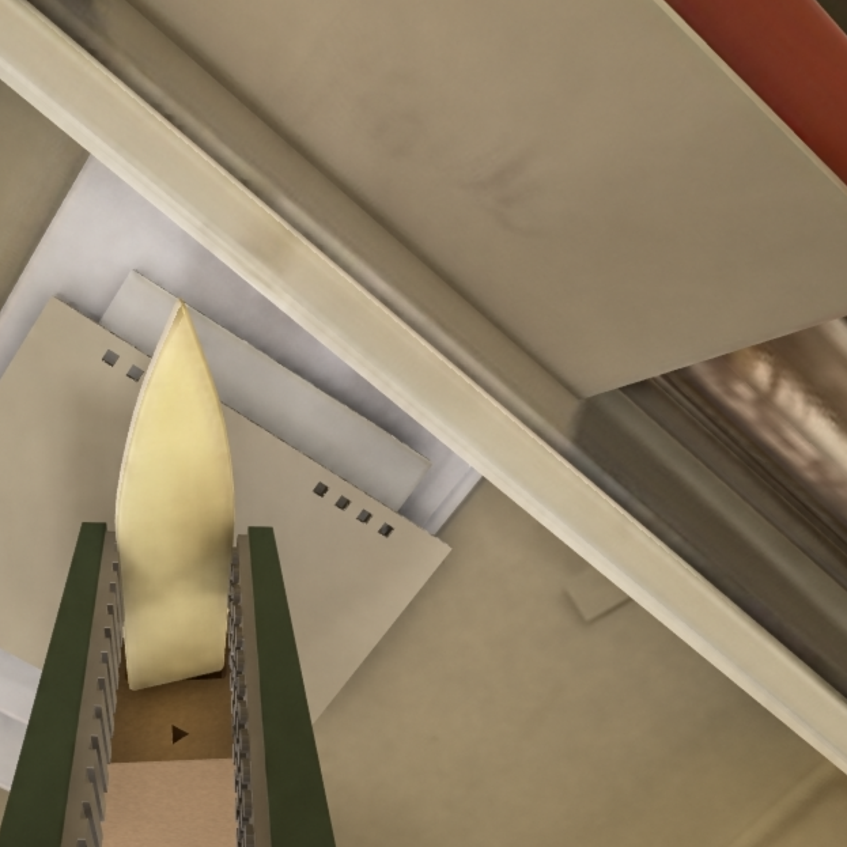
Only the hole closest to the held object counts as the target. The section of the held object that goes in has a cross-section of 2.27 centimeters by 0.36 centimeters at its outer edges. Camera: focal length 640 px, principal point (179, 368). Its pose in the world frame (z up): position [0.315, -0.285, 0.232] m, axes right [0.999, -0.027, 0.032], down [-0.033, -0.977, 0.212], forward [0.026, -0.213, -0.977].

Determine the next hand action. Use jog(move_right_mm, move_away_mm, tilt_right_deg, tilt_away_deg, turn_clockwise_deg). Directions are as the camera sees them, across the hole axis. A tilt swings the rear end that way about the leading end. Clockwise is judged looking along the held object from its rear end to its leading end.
jog(0.0, 1.6, -1, 4, 12)
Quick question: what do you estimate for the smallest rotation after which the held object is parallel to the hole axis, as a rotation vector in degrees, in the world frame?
[-4, 0, 1]
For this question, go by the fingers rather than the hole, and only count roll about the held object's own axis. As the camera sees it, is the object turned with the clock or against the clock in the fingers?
against
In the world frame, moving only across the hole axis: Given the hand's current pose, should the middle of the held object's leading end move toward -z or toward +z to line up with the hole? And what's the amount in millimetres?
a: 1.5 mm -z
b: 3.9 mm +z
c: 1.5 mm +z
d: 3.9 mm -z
a
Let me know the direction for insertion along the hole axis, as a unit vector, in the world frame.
[0.00, -0.95, -0.31]
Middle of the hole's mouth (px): (175, 670)
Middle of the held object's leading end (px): (176, 675)
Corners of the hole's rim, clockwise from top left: (125, 663), (225, 659), (227, 678), (124, 682)
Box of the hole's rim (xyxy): [124, 659, 227, 682]
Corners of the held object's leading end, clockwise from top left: (127, 679), (219, 657), (224, 671), (130, 693)
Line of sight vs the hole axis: 34°
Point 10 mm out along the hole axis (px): (175, 643)
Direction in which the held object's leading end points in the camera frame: [0.00, 0.83, 0.56]
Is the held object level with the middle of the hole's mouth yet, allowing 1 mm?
Yes
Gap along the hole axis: 0.6 mm
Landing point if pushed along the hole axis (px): (176, 676)
